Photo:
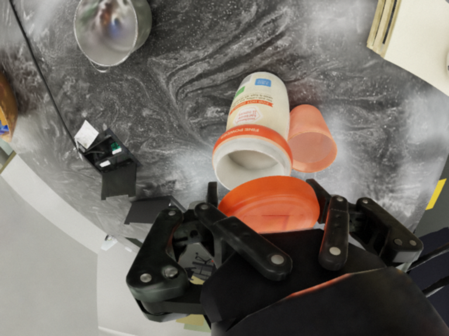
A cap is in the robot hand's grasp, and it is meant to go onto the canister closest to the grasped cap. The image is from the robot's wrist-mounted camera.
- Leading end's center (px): [267, 211]
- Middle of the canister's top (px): [249, 175]
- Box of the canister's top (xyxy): [215, 148, 286, 197]
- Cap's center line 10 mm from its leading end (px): [269, 222]
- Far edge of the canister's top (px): [248, 196]
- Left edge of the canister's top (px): [214, 171]
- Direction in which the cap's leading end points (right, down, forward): [-0.03, -0.67, 0.74]
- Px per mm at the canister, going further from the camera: 0.7
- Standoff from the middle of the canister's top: 38 mm
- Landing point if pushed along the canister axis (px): [271, 173]

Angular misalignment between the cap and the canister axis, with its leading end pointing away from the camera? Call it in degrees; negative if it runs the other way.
5

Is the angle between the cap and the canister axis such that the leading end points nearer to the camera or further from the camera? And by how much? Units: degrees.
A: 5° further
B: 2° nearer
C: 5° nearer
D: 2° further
A

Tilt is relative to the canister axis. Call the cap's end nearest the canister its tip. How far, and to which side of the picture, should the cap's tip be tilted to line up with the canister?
14° to the right

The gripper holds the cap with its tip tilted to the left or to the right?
The tip is tilted to the left.

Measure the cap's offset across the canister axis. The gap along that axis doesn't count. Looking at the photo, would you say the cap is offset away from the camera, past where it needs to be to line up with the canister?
No

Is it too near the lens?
Yes

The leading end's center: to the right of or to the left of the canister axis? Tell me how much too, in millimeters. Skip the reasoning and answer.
18 mm right
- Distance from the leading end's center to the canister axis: 20 mm
